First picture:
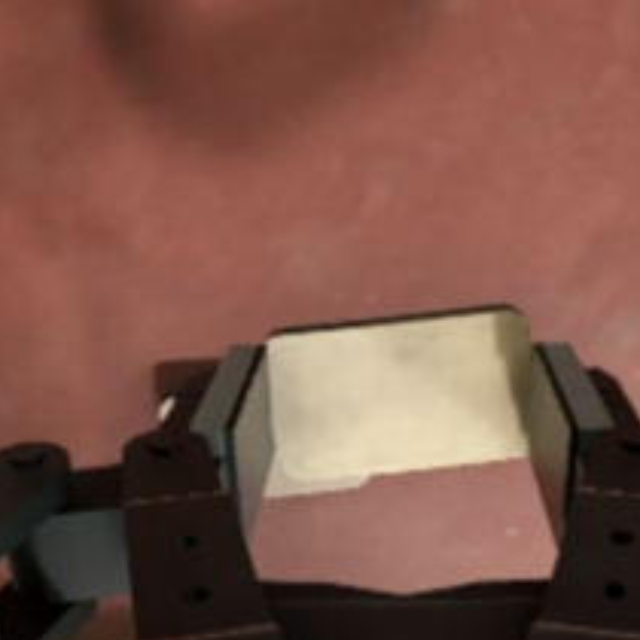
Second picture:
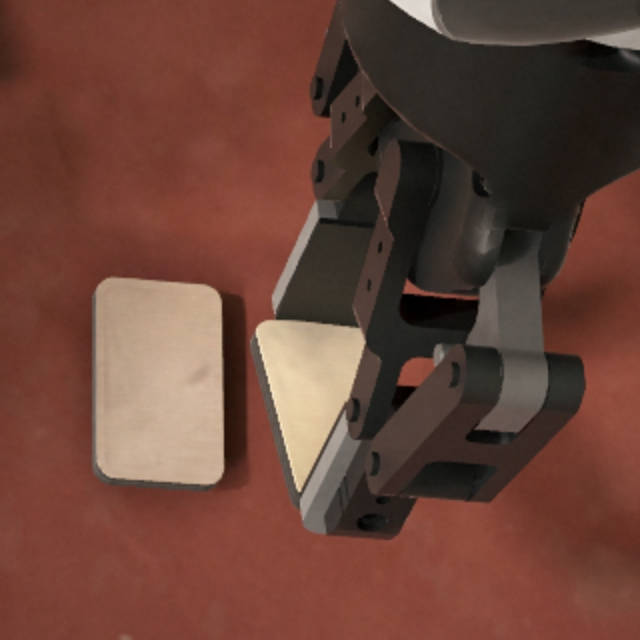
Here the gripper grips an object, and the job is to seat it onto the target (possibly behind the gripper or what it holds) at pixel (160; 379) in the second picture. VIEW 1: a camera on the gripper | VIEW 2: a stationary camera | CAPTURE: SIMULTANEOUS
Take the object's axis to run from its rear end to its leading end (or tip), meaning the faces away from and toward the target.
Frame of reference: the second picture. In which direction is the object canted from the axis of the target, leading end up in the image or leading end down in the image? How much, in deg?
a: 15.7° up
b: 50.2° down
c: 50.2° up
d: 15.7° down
d

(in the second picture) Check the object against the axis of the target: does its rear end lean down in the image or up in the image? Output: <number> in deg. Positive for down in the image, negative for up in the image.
-15.7

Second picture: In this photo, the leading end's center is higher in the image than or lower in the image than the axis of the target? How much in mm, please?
20 mm lower

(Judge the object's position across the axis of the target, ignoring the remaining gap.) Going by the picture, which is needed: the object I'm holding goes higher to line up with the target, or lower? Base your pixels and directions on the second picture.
higher

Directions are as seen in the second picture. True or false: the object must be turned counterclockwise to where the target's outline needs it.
False

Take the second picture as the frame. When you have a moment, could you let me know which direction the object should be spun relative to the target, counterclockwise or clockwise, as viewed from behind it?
Clockwise

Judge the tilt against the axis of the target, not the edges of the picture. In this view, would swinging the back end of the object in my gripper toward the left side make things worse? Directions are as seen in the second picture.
No

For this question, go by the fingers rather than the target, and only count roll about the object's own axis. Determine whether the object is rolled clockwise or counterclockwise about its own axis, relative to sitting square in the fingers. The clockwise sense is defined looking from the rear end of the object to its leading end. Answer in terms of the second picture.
Counterclockwise
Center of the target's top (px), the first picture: (268,445)
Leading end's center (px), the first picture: (400,389)
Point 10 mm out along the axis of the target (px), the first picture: (275,469)
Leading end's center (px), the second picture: (330,423)
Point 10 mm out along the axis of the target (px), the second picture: (170,363)
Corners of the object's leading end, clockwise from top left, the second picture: (245,332), (367,335), (417,515), (293,514)
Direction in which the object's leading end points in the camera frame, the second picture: [-0.34, 0.61, 0.72]
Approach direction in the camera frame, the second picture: [-0.27, 0.38, 0.88]
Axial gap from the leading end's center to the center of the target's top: 34 mm
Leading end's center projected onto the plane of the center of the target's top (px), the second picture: (291,477)
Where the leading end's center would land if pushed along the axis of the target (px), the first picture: (358,319)
